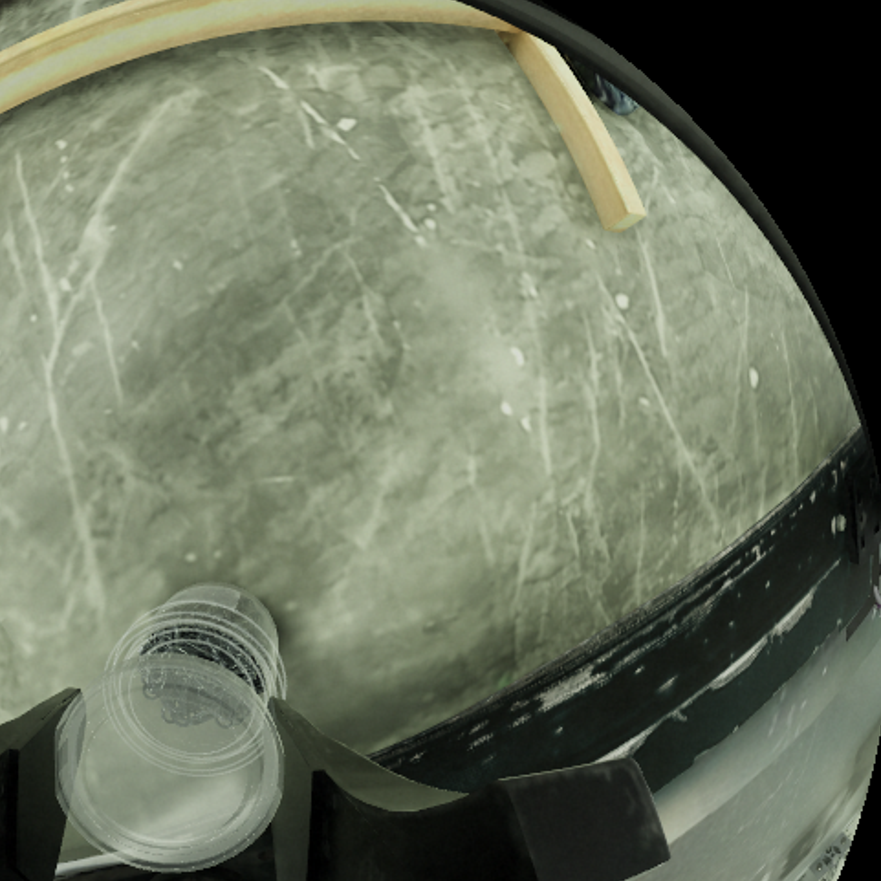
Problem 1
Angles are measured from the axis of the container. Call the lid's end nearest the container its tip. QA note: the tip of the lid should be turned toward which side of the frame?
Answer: Right
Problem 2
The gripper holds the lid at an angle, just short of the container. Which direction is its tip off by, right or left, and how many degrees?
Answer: Left, 5 degrees
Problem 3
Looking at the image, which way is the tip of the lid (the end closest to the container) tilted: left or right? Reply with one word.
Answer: left
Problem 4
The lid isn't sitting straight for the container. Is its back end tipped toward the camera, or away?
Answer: Toward
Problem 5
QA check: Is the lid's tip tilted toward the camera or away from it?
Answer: The tip is tilted 13° away from the camera.
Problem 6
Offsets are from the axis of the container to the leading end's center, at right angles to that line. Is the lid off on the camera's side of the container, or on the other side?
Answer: the other side
